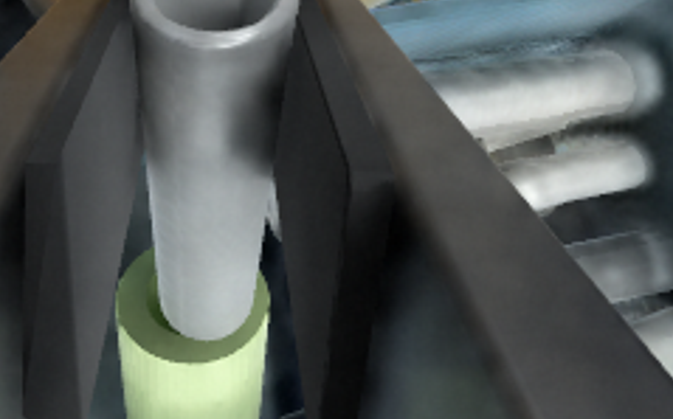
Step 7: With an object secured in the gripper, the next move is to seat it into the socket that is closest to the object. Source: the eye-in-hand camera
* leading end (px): (206, 294)
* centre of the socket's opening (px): (192, 294)
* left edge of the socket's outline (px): (145, 294)
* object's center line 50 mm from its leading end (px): (210, 148)
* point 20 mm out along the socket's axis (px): (192, 226)
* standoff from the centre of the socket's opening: 5.2 mm
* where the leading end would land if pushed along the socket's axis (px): (206, 310)
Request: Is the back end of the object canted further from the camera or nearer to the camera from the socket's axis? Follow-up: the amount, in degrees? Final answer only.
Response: nearer, 15 degrees
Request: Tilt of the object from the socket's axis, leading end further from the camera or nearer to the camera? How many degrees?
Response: further, 15 degrees
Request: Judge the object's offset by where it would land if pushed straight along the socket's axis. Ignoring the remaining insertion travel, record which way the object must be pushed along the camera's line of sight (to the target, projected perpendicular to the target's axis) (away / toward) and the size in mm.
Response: Away, 4.1 mm
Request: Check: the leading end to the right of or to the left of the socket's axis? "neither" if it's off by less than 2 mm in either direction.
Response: right
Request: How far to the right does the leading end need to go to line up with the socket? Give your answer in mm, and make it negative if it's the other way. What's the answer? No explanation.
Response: -2.8
